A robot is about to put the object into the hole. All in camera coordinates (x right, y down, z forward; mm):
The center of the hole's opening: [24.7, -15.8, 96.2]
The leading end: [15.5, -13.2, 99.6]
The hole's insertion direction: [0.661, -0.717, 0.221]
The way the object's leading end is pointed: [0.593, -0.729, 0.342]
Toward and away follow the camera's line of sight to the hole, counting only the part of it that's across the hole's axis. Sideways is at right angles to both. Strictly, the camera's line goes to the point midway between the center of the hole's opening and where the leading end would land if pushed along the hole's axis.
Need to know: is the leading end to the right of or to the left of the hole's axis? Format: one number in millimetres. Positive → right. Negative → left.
-5.3
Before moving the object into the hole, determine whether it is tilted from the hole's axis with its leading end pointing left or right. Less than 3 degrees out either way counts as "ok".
Left
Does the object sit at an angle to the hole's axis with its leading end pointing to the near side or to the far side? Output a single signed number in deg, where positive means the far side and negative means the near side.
7
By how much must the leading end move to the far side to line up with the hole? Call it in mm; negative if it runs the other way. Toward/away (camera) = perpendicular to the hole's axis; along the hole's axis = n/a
-4.8
